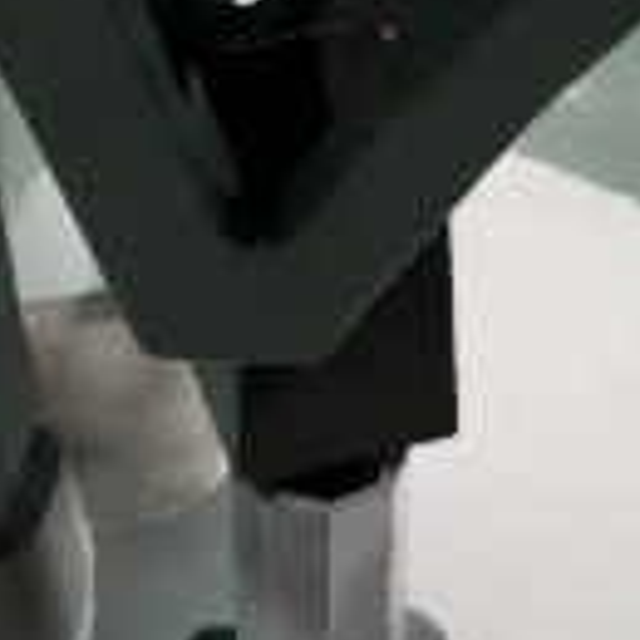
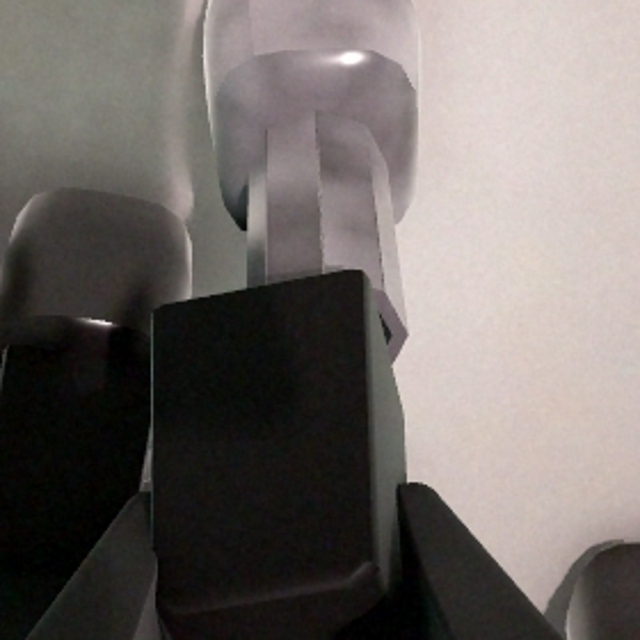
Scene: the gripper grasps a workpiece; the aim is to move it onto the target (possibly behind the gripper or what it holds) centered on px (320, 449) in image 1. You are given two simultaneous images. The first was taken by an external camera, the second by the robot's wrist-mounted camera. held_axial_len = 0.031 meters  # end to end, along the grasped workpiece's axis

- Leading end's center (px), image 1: (317, 380)
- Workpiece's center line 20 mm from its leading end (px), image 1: (317, 198)
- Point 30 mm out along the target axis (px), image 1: (321, 172)
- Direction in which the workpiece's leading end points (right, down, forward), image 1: [-0.01, 0.77, 0.64]
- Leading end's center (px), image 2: (281, 368)
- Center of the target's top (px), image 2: (326, 338)
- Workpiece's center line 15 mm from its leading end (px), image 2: (283, 493)
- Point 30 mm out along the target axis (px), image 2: (340, 604)
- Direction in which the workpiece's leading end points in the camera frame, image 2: [-0.01, -0.57, 0.82]
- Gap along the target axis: 4.0 mm
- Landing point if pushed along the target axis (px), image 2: (281, 338)
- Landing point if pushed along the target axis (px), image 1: (317, 414)

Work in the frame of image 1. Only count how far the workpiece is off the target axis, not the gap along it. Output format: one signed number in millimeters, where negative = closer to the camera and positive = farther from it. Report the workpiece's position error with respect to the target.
4.2

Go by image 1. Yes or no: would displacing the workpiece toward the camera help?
Yes

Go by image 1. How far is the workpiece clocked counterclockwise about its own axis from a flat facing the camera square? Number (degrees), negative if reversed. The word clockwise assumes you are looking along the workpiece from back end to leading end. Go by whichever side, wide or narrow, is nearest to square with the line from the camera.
17

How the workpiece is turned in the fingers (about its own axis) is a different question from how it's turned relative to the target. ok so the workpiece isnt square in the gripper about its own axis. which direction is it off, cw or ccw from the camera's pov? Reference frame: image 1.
ccw

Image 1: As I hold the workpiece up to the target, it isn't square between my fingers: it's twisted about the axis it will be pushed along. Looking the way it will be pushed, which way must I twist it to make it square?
Clockwise

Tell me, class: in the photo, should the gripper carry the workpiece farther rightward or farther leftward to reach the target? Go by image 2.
It should carry it farther rightward.
